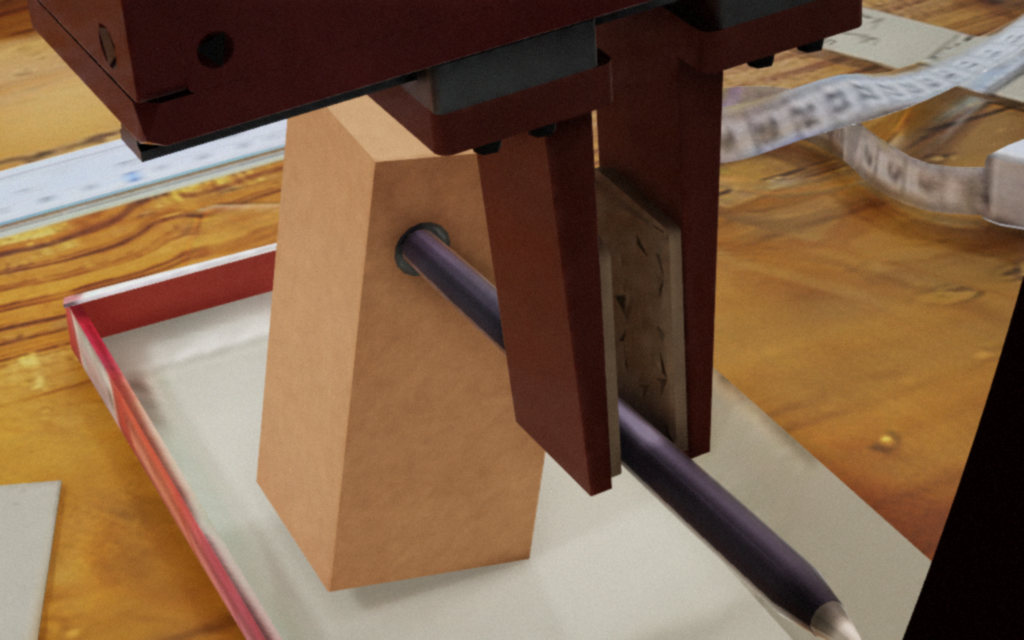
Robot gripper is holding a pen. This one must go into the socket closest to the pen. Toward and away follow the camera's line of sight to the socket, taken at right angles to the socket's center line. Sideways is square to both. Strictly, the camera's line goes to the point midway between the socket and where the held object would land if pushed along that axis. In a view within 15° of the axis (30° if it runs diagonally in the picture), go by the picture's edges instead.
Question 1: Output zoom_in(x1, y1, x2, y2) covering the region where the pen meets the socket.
zoom_in(340, 180, 520, 360)
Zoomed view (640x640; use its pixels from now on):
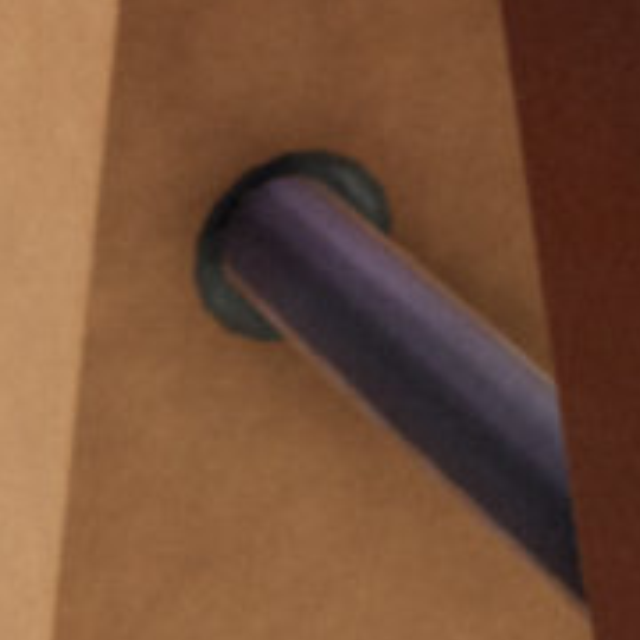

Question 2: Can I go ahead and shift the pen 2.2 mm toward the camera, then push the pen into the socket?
Not yet. That move goes the wrong way. Swing the pen's tail end 4 degrees left, pivoting on its leading end. Move the pen 2.2 mm away from the camera. Then push it straight in.
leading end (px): [269, 227]
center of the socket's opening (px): [293, 246]
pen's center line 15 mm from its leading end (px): [412, 357]
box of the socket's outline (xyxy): [207, 164, 378, 327]
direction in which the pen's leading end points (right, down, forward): [-0.48, -0.43, 0.77]
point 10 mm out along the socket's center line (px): [376, 341]

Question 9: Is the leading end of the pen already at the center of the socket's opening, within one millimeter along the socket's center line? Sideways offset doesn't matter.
yes
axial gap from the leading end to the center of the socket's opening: 0.6 mm
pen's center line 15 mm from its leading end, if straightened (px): [395, 372]
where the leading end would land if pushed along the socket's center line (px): [264, 222]
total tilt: 4 degrees
